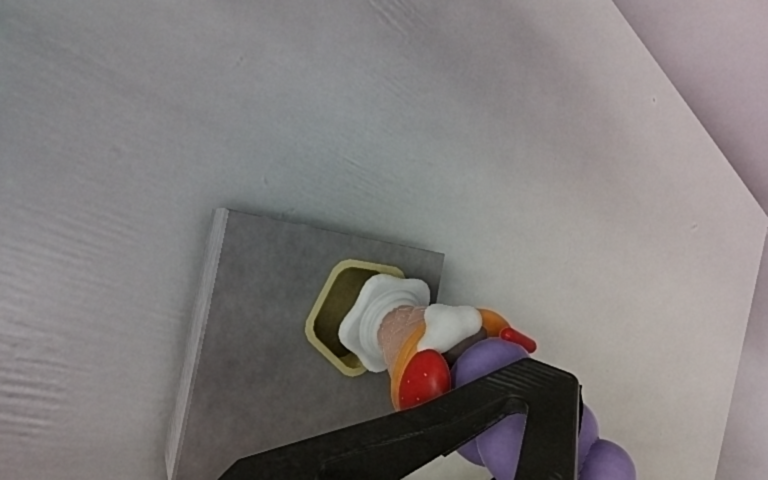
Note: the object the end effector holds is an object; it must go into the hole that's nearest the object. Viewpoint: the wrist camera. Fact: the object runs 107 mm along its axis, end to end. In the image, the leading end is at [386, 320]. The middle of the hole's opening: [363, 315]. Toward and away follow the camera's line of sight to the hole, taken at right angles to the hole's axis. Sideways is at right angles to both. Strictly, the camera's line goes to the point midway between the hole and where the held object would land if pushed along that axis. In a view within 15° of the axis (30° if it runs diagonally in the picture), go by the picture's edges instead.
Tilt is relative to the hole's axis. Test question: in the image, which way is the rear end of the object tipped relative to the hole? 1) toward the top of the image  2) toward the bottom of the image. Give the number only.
2
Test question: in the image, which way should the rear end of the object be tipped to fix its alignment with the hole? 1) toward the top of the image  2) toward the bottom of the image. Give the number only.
1
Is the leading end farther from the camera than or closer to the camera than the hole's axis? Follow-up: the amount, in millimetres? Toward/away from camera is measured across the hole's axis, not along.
Farther, 6 mm
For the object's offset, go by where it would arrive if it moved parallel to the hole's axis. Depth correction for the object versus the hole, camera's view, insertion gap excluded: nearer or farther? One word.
nearer
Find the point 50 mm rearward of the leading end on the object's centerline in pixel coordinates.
[470, 382]
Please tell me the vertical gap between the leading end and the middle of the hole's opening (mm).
8 mm
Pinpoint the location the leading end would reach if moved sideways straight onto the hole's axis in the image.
[372, 319]
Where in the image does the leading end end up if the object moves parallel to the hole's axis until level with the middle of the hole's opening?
[377, 316]
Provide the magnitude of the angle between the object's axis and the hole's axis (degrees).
10°
